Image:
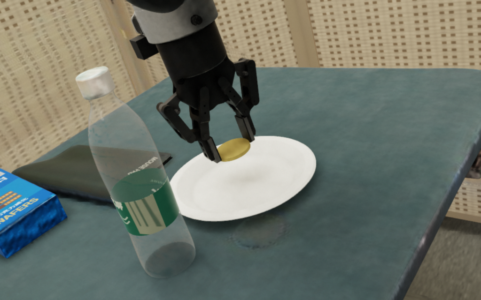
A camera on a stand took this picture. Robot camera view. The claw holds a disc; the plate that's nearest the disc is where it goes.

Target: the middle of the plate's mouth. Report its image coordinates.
(239, 172)

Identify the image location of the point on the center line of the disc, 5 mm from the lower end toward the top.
(232, 148)

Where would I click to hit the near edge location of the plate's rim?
(250, 207)

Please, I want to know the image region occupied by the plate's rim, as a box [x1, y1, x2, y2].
[176, 139, 304, 212]

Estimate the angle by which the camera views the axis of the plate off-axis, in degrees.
60°

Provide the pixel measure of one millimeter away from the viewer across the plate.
0.4

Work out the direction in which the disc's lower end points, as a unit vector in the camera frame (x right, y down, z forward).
[0.33, 0.83, 0.46]

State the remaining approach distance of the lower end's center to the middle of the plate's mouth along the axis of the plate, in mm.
28 mm

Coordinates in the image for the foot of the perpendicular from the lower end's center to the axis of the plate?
(234, 154)

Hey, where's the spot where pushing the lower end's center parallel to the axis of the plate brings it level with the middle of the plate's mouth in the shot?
(238, 169)

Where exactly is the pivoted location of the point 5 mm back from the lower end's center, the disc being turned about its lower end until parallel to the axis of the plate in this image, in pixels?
(232, 148)

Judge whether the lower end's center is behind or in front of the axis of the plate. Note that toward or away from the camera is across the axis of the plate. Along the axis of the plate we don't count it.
behind

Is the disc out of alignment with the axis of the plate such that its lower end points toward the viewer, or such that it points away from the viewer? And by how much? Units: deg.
0°

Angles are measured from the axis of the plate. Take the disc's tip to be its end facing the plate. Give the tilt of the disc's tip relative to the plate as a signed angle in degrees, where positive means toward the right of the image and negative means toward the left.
+6°

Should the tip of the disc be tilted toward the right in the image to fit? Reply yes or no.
no
